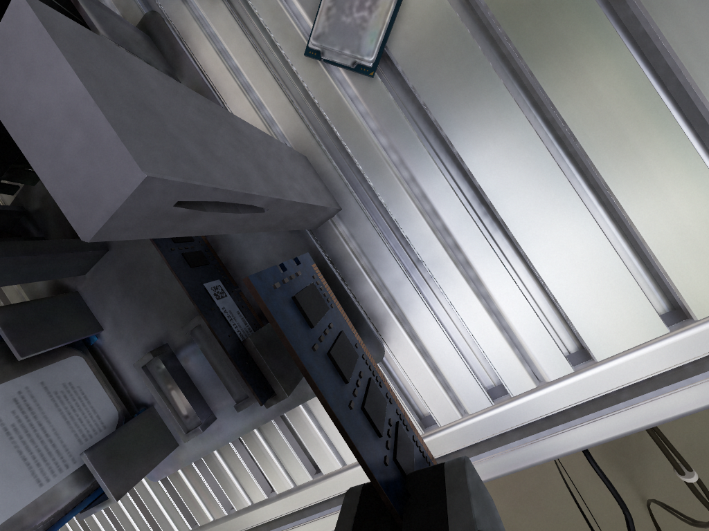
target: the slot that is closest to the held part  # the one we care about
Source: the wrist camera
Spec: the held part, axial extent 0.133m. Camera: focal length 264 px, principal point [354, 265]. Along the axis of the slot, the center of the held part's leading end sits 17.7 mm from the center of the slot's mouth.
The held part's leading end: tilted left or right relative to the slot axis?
Right
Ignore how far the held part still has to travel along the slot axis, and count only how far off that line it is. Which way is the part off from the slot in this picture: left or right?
right
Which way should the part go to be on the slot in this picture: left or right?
left
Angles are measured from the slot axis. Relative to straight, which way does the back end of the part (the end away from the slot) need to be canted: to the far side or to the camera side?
Camera side
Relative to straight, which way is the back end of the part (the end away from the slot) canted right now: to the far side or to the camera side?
Far side
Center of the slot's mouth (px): [231, 208]
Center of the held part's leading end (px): [282, 262]
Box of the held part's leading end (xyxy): [242, 252, 308, 279]
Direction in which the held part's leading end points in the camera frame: [-0.51, -0.86, -0.06]
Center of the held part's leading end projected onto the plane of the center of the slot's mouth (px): [241, 202]
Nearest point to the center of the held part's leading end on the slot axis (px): [273, 268]
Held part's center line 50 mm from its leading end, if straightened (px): [399, 434]
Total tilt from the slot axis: 5°
